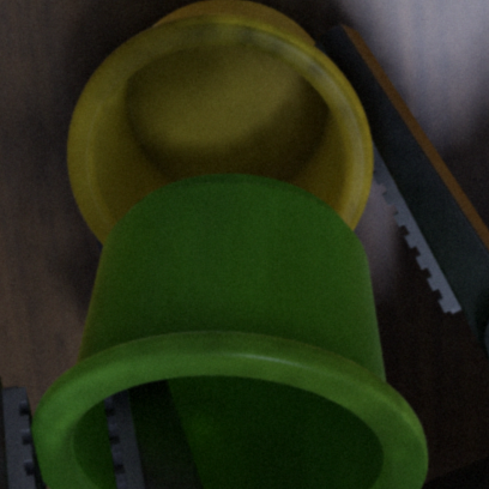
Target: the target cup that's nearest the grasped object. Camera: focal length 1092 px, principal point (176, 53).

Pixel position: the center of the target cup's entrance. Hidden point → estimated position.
(217, 166)
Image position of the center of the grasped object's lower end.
(234, 254)
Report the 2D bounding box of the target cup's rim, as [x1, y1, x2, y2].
[93, 47, 344, 276]
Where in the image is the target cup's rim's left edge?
(90, 155)
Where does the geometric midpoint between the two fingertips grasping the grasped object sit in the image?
(73, 439)
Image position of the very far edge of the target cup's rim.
(208, 278)
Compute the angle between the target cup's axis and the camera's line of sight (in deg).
25°
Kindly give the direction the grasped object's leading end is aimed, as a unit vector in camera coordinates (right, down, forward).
[0.07, -0.65, 0.75]
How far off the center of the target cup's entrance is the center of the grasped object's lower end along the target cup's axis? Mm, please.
31.5 mm
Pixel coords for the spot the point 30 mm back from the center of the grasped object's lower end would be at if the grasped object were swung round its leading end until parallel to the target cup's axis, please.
(227, 372)
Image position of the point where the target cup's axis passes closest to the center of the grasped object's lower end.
(208, 253)
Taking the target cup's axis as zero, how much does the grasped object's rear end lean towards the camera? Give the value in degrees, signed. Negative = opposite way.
-22
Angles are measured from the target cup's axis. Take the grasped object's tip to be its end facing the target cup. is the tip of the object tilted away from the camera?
no
